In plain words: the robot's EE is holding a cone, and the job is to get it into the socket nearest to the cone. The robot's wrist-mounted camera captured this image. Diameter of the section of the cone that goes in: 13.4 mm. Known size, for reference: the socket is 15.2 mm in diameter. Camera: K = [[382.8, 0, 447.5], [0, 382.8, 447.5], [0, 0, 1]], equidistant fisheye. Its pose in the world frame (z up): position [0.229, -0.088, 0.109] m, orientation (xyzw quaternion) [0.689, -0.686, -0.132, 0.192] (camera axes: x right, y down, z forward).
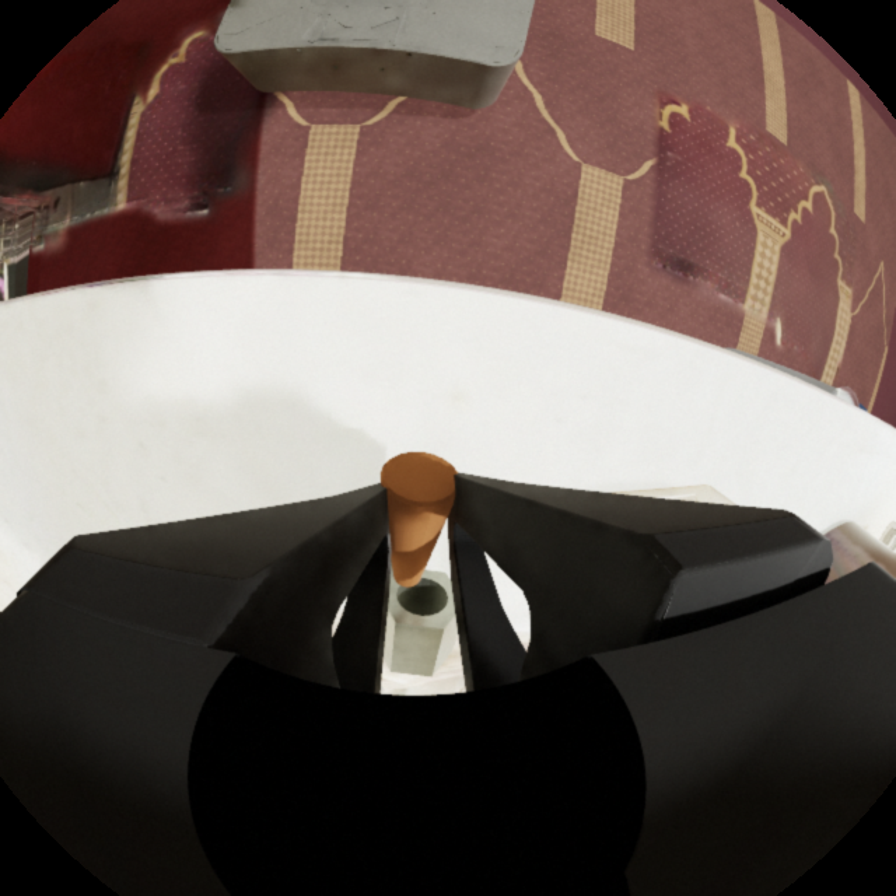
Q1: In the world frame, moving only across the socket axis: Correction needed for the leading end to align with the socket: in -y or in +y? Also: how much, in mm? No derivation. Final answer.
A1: 5.1 mm -y
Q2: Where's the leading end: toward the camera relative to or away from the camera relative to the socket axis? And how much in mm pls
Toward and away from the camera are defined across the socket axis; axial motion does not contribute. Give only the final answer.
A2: 0.4 mm away
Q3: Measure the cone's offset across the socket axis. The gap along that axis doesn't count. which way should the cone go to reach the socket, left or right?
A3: right
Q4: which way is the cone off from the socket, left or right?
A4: left
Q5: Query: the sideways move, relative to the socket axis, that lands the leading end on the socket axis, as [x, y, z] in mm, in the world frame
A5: [-0.7, -5.1, 1.0]
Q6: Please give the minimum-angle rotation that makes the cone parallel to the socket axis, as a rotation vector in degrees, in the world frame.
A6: [1, 11, -1]
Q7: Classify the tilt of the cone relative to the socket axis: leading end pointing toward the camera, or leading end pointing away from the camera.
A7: Away
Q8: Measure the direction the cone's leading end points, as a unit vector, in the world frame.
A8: [-0.97, 0.11, -0.19]
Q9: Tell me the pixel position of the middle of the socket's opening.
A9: [422, 596]
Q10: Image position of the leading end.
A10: [406, 578]
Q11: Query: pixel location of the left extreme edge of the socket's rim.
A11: [396, 592]
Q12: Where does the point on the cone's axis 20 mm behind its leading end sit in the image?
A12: [412, 534]
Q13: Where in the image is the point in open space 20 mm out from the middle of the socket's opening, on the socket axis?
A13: [430, 546]
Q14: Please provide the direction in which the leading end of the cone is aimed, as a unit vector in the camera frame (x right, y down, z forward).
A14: [-0.15, 0.79, 0.60]
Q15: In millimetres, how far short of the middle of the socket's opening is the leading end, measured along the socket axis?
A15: 6.3 mm
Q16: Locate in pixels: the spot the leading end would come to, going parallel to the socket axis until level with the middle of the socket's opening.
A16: [405, 592]
